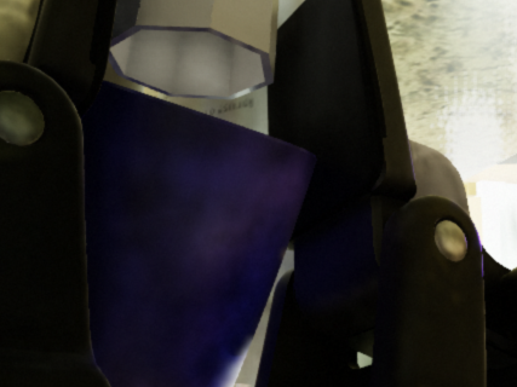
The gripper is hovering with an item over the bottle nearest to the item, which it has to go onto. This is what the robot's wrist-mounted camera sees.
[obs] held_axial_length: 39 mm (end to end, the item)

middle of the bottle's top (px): (187, 66)
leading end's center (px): (184, 116)
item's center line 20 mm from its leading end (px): (133, 260)
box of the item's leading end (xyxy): [54, 67, 317, 156]
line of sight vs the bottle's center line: 65 deg
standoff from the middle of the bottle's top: 7.3 mm
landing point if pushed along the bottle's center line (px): (191, 66)
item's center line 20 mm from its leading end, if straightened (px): (162, 268)
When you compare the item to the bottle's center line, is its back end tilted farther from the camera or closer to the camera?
farther
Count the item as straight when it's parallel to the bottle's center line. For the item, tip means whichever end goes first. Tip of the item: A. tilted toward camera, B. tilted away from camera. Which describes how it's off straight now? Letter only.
A
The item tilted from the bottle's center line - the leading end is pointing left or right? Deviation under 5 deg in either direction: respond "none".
right
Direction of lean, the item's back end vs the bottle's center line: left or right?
left
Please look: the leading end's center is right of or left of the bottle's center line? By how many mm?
0.5 mm right
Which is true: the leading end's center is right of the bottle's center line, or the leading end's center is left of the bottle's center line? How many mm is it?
0.5 mm right
